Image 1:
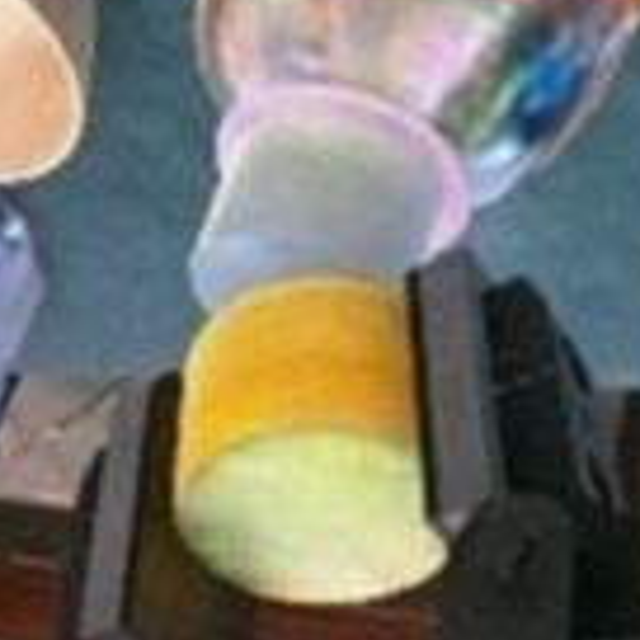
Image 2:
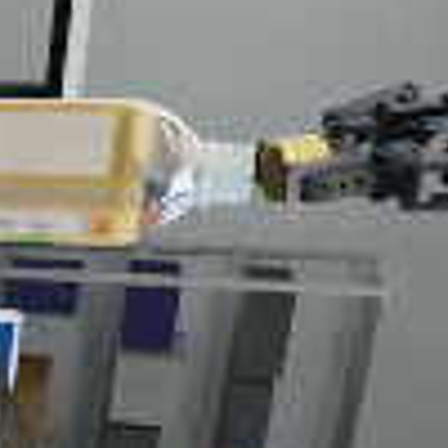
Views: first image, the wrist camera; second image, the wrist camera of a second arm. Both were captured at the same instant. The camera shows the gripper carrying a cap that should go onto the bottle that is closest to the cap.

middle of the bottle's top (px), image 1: [294, 304]
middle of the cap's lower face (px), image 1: [326, 379]
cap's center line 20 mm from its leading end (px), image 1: [326, 517]
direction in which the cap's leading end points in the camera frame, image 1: [-0.04, -0.64, 0.76]
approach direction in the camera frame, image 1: [0.25, -0.78, 0.57]
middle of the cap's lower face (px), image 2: [273, 173]
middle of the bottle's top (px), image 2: [251, 175]
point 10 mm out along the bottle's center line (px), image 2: [273, 175]
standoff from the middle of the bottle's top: 10.3 mm
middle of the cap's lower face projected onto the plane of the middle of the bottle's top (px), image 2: [250, 172]
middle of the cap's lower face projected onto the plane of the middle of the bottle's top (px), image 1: [350, 306]
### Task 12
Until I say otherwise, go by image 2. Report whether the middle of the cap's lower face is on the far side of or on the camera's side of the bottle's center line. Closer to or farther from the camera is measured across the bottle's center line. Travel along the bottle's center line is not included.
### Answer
far side
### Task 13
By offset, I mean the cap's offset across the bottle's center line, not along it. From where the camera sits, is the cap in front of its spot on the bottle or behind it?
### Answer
behind
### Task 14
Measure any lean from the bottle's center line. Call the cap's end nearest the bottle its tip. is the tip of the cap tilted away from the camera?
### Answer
no
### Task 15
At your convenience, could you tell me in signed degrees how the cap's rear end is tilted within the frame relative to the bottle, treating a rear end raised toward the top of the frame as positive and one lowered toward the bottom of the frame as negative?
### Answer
+11°
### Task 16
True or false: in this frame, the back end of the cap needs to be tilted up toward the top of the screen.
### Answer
False
